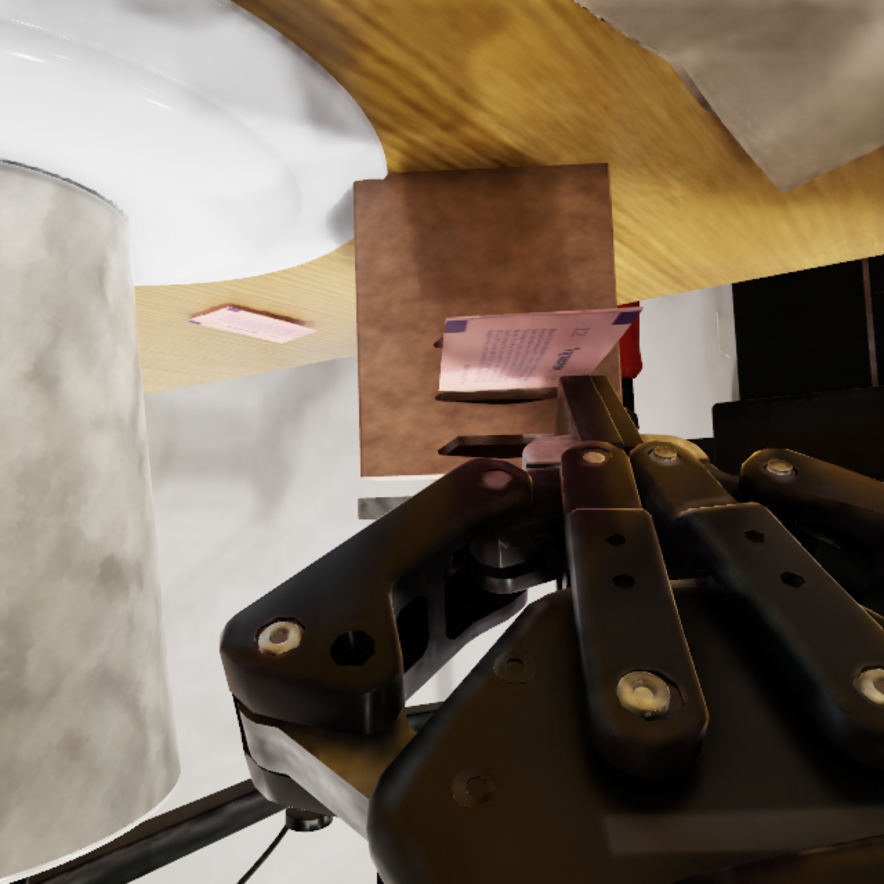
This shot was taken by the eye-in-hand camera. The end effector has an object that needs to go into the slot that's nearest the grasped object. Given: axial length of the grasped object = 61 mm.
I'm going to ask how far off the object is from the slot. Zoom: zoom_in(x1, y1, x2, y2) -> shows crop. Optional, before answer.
zoom_in(330, 220, 600, 490)
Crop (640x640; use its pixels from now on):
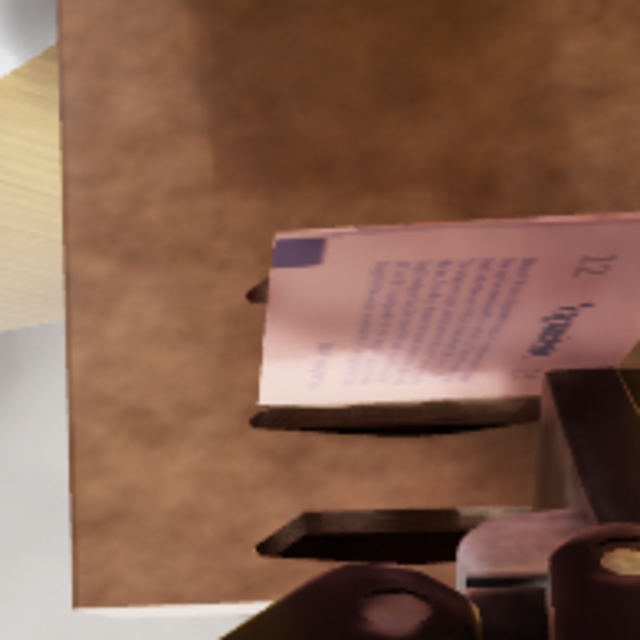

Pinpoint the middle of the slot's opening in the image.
[426, 408]

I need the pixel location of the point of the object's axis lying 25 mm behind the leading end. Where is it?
[455, 343]

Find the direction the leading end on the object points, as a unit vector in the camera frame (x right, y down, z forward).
[0.00, 0.13, 0.99]

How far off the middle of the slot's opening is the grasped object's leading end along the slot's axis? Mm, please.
Can't tell exactly from nearly end-on: probably 0 to 10 mm. A side view would help.

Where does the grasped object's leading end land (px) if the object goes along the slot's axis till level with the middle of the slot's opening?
[423, 408]

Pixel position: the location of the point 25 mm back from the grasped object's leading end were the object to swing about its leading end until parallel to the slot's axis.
[447, 357]

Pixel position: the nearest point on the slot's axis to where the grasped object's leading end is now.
[431, 399]

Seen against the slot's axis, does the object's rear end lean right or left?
right

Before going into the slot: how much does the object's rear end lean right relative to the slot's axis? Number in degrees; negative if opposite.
1.6

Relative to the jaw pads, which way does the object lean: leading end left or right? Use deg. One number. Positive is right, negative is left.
-0.5

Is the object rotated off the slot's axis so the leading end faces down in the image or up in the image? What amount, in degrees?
3.0 degrees down
